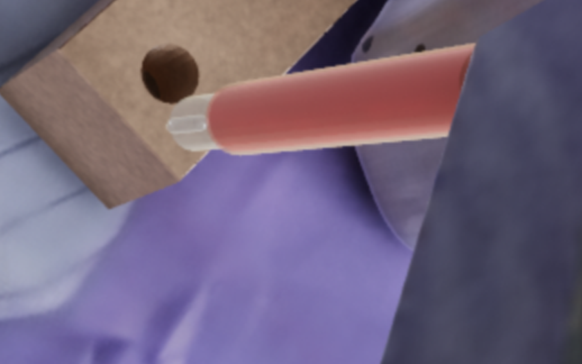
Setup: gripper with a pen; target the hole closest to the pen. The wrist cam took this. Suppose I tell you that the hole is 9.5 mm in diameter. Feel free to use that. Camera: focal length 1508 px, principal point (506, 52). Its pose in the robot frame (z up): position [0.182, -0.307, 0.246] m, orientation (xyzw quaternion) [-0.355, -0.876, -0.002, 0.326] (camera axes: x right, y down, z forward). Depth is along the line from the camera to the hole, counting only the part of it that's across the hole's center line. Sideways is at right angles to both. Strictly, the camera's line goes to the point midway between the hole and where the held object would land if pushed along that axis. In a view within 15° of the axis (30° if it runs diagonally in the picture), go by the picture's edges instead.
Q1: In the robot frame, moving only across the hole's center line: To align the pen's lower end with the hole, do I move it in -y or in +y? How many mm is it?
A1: -y, 5.5 mm
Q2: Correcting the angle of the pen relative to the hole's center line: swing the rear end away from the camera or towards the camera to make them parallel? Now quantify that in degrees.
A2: 0°
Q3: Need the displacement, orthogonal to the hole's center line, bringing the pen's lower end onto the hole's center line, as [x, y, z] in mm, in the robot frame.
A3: [-7.0, -5.5, 0.0]
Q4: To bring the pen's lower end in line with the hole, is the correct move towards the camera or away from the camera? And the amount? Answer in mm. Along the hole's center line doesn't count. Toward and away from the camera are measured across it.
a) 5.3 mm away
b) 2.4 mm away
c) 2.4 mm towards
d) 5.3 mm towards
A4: a
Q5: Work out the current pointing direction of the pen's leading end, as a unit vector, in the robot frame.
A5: [-0.04, -0.14, -0.99]
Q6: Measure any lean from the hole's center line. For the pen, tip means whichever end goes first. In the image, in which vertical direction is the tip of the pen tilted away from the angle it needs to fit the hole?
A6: Up
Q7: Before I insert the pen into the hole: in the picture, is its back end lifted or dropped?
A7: Dropped
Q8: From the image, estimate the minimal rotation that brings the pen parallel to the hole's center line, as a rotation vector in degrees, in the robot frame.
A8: [8, -2, 0]
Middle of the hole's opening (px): (170, 73)
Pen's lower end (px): (170, 126)
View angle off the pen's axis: 27°
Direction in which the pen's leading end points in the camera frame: [-0.63, 0.10, 0.77]
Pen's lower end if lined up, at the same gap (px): (176, 70)
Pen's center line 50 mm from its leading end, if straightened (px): (328, 51)
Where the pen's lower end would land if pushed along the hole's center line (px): (164, 129)
